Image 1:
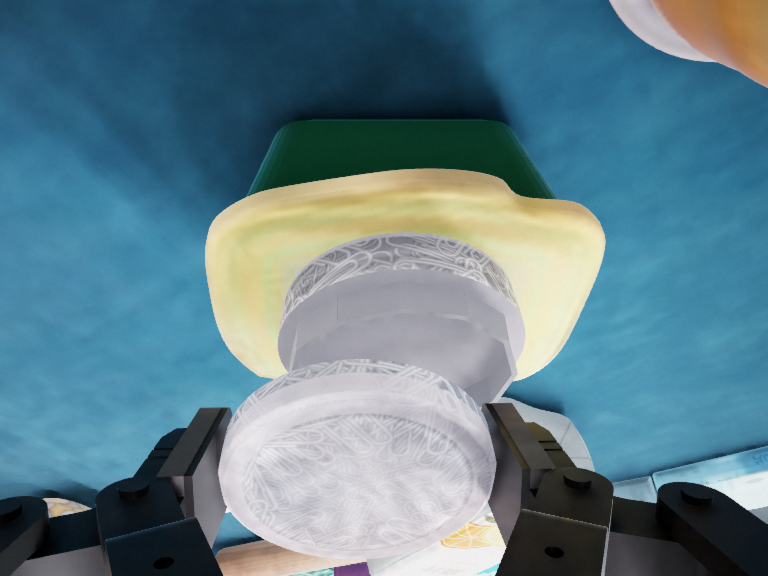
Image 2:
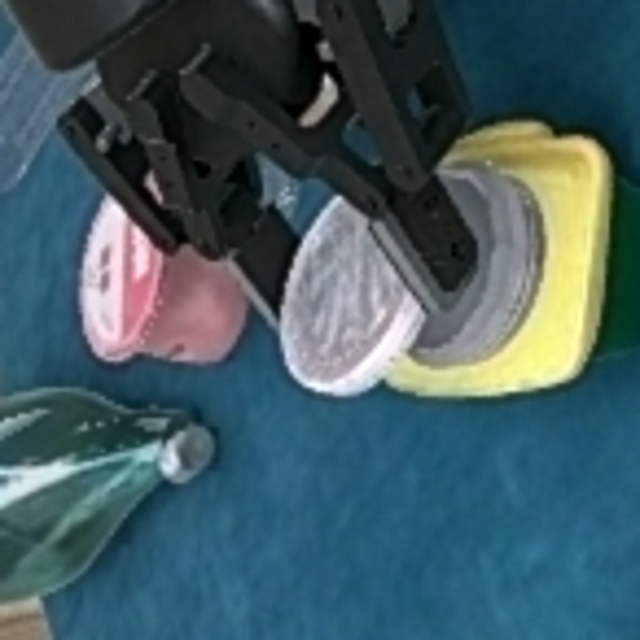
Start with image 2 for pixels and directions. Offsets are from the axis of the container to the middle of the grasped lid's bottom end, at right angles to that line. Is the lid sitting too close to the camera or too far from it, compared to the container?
Too far
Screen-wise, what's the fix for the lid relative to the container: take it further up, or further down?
Take it further up on the screen.
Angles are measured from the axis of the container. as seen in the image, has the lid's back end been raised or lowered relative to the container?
it's been raised.
